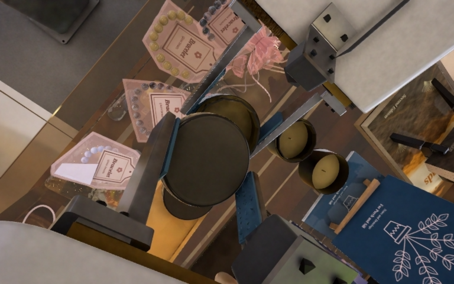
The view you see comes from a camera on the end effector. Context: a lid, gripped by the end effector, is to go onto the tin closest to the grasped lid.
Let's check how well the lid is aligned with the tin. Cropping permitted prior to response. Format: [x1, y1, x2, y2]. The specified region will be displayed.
[100, 20, 320, 240]
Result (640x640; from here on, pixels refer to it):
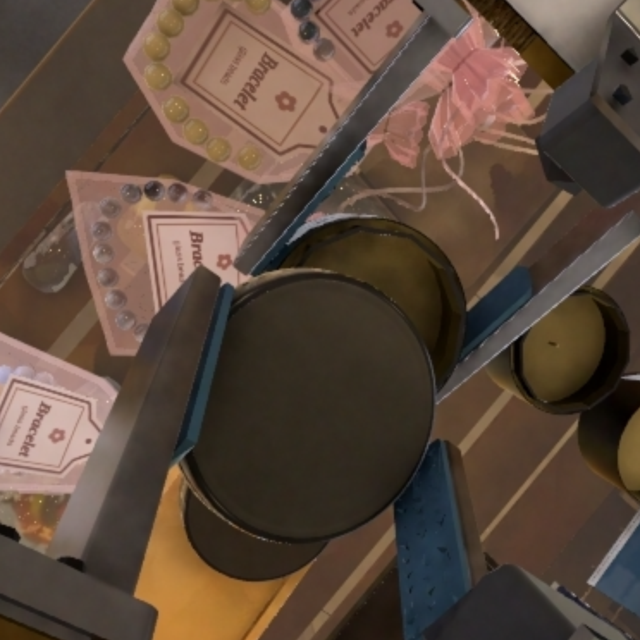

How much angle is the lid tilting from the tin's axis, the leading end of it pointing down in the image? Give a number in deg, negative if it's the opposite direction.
+5

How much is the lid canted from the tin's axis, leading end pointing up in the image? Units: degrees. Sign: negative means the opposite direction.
-5

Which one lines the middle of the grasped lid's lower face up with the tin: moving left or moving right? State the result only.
Right

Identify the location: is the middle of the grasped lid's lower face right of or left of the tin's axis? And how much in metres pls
0.0253 m left

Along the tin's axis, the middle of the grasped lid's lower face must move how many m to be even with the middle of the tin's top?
0.0300 m

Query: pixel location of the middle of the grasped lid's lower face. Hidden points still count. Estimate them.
(304, 403)

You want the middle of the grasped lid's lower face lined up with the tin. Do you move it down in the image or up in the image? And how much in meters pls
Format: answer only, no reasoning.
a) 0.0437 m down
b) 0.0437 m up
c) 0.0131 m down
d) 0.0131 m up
d

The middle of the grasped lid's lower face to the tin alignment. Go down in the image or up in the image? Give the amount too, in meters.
0.0131 m up

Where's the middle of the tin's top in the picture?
(372, 327)

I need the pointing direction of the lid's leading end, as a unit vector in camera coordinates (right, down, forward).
[-0.43, -0.09, 0.90]

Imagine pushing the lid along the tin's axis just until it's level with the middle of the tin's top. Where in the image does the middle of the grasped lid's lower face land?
(287, 376)

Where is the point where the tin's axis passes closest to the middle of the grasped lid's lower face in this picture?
(401, 347)

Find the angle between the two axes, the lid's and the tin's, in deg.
13
